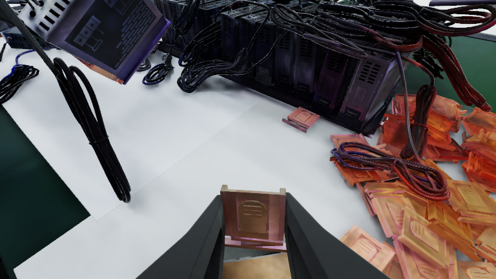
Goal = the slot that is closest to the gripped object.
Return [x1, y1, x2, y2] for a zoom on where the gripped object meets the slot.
[180, 149, 310, 279]
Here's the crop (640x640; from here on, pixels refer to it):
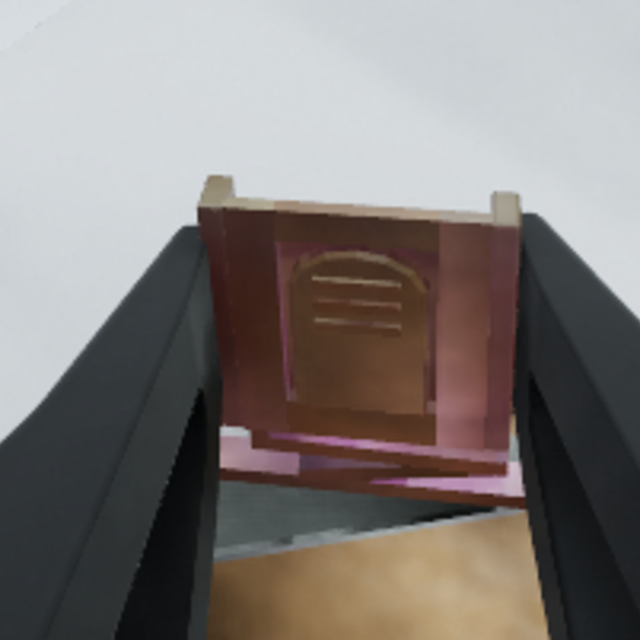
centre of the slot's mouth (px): [339, 497]
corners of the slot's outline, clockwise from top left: [163, 487], [496, 436], [520, 507], [164, 565]
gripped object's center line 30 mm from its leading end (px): [359, 252]
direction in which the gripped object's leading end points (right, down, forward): [0.03, 0.90, 0.44]
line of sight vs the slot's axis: 37.6°
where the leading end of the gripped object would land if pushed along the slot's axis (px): [366, 498]
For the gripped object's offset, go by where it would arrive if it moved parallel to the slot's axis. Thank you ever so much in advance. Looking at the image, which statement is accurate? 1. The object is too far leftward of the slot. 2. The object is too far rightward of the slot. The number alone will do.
2
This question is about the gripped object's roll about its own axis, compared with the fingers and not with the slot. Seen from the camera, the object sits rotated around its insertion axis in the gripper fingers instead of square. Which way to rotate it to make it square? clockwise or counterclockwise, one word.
counterclockwise
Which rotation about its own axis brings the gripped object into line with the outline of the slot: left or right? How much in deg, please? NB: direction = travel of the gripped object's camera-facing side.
right, 16.2°
